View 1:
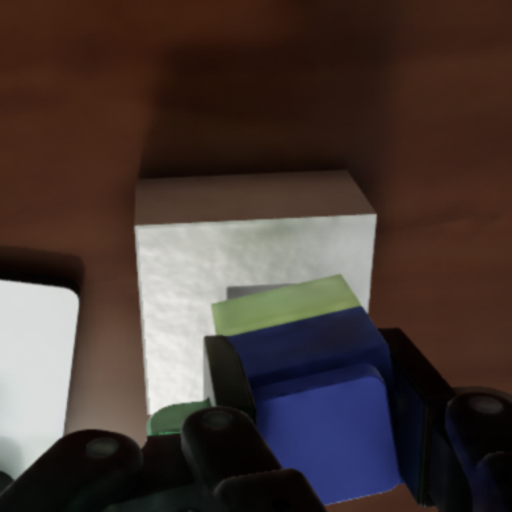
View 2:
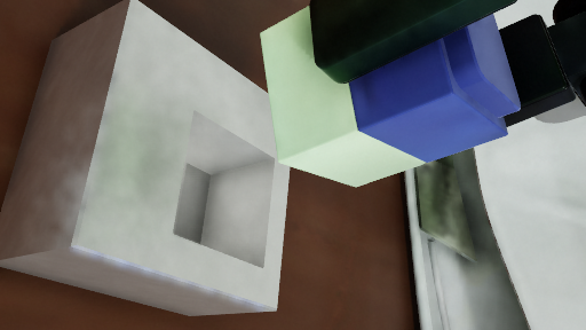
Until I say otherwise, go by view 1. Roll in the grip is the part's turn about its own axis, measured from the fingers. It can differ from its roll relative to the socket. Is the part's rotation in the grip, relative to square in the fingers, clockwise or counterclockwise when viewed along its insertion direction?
Counterclockwise
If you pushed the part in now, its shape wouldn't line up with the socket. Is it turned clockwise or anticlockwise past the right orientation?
It's turned anticlockwise past it.
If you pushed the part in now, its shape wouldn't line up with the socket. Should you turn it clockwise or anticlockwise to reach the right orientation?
Turn it clockwise.
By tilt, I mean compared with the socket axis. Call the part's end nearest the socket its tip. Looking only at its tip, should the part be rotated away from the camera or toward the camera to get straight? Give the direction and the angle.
Toward the camera, 7.3°
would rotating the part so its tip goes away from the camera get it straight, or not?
no
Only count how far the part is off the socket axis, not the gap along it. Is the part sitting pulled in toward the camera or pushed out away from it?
Pulled in toward the camera, 14 mm.
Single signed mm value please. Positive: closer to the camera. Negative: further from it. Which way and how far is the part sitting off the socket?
14
